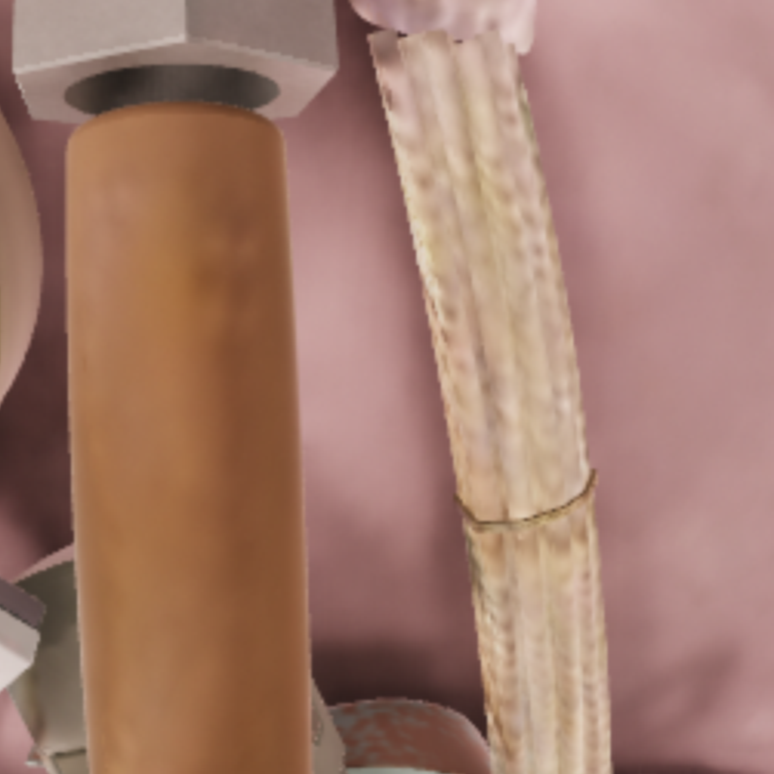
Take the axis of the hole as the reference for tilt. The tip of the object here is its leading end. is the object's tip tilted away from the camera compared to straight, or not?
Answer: yes

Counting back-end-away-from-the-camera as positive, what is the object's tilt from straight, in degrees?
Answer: -6 degrees
